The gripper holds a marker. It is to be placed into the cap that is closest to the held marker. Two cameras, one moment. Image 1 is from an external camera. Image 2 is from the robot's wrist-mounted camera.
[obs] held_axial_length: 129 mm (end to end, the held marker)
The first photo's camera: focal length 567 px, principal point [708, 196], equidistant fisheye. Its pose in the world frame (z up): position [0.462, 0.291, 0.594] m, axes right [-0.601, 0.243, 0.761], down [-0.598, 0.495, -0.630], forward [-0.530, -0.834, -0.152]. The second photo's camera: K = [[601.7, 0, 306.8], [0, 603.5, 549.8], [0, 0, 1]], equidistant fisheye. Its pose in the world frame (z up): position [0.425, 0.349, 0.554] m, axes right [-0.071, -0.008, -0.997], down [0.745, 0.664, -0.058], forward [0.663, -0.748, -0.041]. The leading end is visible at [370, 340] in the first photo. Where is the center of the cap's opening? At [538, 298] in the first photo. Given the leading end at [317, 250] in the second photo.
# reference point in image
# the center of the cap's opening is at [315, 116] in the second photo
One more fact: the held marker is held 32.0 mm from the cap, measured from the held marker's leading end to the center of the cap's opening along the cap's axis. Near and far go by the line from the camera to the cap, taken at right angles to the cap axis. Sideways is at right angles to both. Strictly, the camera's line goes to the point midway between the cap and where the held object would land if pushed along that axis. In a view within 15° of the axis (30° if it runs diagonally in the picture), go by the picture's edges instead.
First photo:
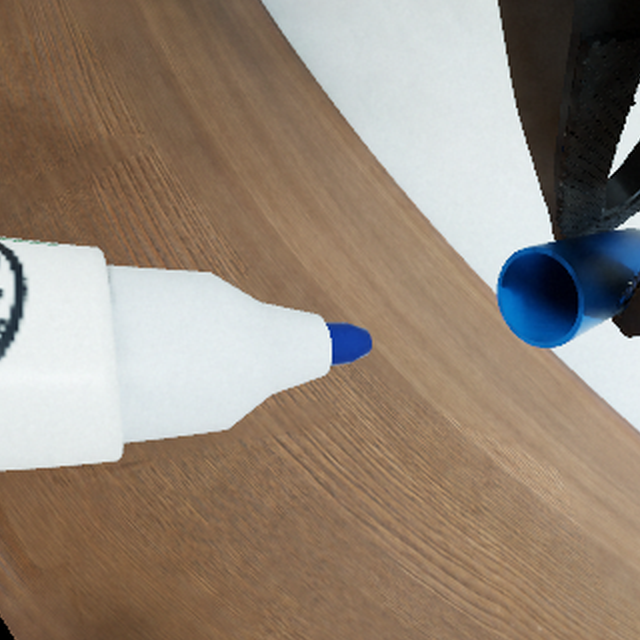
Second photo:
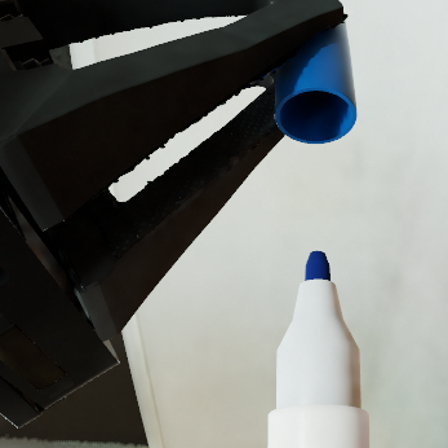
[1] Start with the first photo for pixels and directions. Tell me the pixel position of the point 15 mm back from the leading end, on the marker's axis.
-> [237, 349]
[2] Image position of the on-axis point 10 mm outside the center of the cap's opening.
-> [499, 312]
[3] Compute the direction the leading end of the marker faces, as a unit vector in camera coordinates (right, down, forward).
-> [0.36, 0.11, 0.93]
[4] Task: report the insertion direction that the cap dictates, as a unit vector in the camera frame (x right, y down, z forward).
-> [0.25, -0.03, 0.97]
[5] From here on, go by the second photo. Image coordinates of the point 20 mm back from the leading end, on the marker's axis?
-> [318, 366]
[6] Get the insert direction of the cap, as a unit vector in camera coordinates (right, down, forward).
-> [-0.01, -0.99, 0.14]
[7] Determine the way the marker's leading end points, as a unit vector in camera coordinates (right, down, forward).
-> [0.00, -1.00, -0.05]
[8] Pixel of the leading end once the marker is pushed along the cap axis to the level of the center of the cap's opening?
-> [314, 123]
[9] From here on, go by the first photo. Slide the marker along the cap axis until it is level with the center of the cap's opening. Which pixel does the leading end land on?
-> [532, 288]
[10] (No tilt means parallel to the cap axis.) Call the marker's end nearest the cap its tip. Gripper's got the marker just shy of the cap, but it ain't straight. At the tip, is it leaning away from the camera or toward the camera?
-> Toward
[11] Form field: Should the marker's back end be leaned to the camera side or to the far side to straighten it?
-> The back end should be leaned 4° to the camera side.
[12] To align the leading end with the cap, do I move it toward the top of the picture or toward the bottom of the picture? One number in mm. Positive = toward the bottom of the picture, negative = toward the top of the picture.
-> +1.6
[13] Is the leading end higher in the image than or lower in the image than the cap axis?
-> higher
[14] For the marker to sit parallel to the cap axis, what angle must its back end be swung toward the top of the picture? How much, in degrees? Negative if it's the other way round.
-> -10
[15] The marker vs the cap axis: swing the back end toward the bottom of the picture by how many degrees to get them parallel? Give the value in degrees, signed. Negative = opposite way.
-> +10
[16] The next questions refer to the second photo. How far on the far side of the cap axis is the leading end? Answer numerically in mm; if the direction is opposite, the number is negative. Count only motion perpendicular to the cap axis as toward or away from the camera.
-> +1.6
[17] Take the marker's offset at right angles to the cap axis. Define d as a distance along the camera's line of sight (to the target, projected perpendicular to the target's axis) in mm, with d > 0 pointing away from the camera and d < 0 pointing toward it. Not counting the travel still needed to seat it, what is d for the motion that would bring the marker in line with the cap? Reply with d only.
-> -1.6
